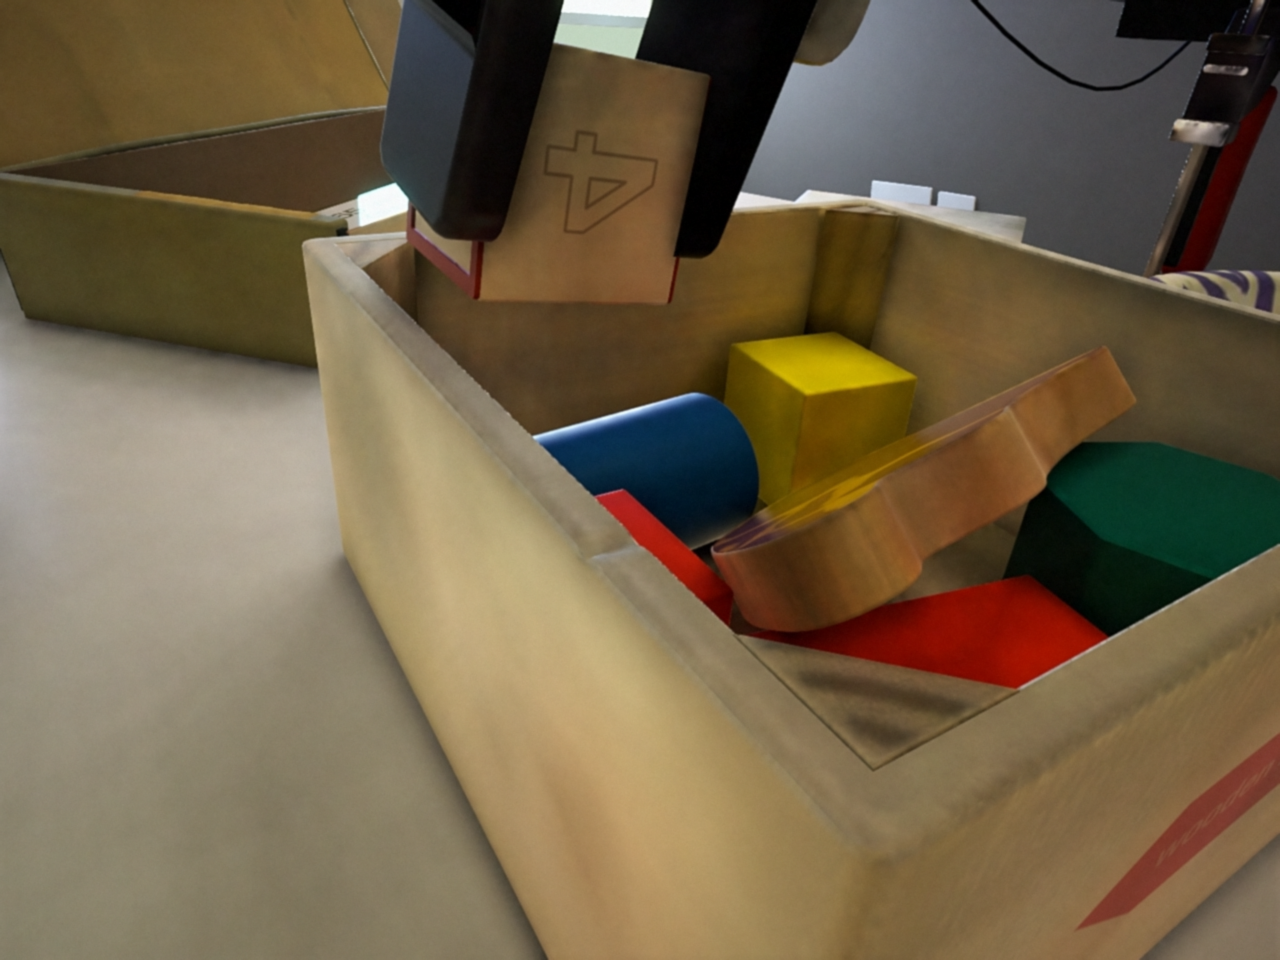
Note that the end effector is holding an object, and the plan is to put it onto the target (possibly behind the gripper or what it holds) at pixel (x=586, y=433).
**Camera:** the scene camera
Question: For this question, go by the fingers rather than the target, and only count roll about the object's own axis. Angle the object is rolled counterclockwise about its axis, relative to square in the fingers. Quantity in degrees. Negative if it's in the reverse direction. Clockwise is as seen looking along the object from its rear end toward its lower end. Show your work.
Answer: Across its lower end, its midline runs from (435, 268) to (623, 276)
Square in the fingers, that would run from (440, 272) to (617, 272)
So it's rolled about 7° clockwise
Final answer: -7
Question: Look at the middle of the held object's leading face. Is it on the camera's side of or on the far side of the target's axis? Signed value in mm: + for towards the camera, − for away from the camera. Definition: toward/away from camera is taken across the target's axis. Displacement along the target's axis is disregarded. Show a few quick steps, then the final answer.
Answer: Lower end at (535, 272), target at (586, 433)
Gap along the axis ≈ 30.6 mm
Pushed straight on, it lands at (535, 459)
Its miss has a component of 27.2 px towards the camera
Scale that way ≈ 2.76 px/mm
Offset = 27.2 / 2.76 = 9.9 mm
Final answer: 9.9
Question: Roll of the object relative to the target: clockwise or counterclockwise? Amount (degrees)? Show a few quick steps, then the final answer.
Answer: Across its lower end, its midline runs from (435, 268) to (623, 276)
Matched to the target, that would run from (441, 272) to (616, 272)
So it's rolled about 7° clockwise
Final answer: Clockwise, 7°
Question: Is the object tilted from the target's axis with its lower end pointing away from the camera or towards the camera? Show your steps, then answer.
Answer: Lower end at (535, 272)
20 mm back along its center line: (554, 124)
If it were straight, that would be at (535, 122)
The difference has a component of 0.7 px away from the camera
At about 0.97 px/mm, that's 0.7 / 0.97 = 0.7 mm
Its rear end leans asin(0.7 / 20) = 2° that way, so its lower end points towards the camera
Final answer: Towards
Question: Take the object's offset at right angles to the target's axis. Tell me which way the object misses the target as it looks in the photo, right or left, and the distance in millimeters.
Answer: Left, 8.4 millimeters
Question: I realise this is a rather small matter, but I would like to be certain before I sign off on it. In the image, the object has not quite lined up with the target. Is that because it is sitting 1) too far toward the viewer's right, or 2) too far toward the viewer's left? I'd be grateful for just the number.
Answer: 2
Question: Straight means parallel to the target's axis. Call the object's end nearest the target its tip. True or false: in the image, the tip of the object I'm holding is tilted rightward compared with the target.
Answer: False
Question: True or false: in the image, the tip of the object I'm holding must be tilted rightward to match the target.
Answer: True
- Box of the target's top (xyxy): [405, 387, 736, 495]
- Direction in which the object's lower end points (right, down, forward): [-0.18, 0.88, 0.45]
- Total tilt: 7°
